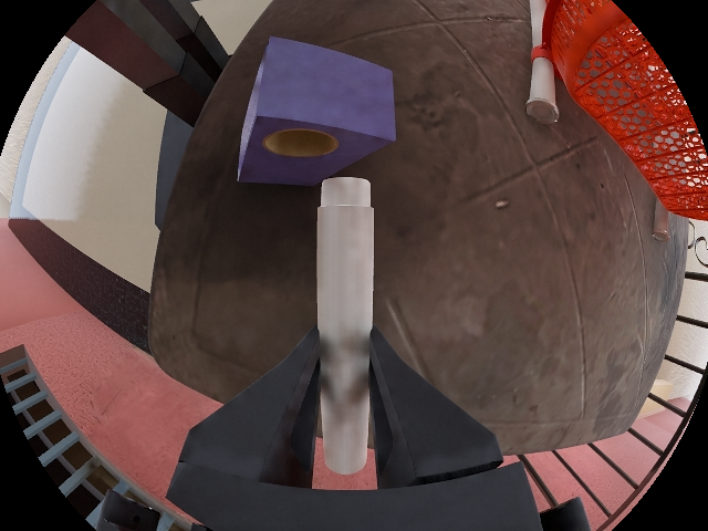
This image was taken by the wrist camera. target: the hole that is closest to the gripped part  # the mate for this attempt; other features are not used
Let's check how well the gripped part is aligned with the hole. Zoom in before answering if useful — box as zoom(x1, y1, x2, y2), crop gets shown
zoom(190, 90, 510, 410)
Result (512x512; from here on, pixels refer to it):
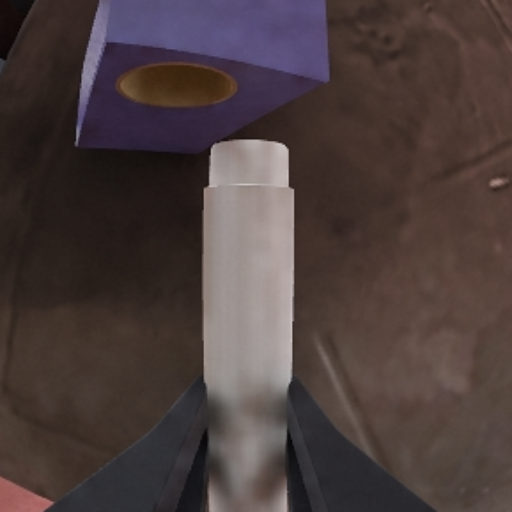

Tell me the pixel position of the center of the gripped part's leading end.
(249,146)

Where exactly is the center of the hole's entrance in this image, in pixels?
(176,87)

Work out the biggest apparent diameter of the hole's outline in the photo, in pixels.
111 px

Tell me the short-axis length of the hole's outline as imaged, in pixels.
41 px

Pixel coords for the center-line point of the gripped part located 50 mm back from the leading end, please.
(247,344)

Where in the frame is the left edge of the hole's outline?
(121,89)

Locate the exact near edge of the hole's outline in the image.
(171,64)

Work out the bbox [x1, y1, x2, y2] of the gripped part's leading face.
[210, 139, 288, 153]

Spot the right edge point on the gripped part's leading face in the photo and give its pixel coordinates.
(287,148)

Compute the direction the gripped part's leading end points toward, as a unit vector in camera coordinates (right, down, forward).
[0.01, -0.99, -0.15]

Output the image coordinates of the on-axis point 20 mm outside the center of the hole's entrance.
(173,163)

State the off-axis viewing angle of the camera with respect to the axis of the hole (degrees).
68 deg

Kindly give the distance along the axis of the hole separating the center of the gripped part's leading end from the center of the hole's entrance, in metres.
0.016 m

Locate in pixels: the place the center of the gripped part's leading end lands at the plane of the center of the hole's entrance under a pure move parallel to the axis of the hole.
(250,88)

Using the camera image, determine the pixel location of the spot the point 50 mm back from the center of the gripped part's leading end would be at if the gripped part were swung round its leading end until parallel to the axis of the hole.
(249,348)

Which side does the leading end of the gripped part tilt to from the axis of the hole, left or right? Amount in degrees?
0 deg

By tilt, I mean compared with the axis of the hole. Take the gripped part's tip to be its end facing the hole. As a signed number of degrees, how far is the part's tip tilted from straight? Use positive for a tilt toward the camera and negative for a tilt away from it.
+4°

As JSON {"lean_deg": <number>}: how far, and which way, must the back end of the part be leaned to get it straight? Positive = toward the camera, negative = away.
{"lean_deg": 4}
